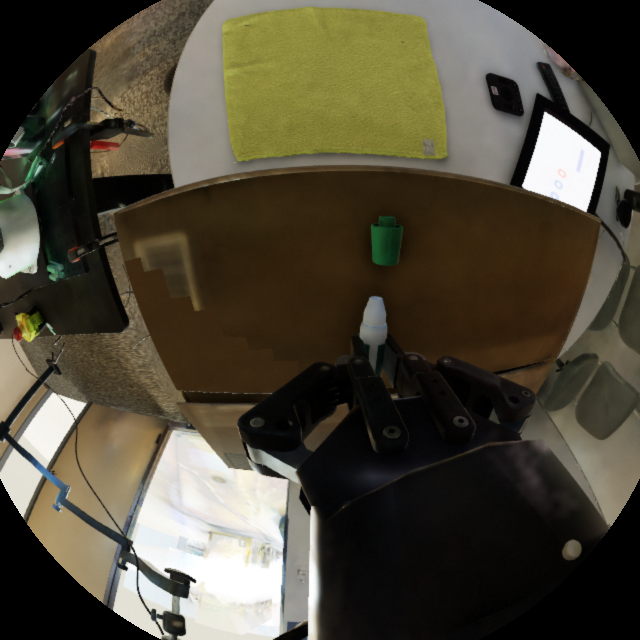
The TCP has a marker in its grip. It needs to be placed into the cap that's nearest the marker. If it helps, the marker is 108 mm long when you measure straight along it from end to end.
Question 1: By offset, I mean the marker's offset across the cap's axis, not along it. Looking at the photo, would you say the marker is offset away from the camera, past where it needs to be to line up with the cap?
No
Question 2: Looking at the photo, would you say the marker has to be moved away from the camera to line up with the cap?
Yes
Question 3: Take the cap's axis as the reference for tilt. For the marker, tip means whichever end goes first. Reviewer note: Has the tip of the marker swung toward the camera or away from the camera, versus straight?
The tip has swung 9° away from the camera.
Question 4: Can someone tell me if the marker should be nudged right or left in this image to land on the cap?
It should be nudged right.
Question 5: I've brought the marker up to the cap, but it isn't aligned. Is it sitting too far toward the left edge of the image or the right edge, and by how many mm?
The left edge, 4 mm
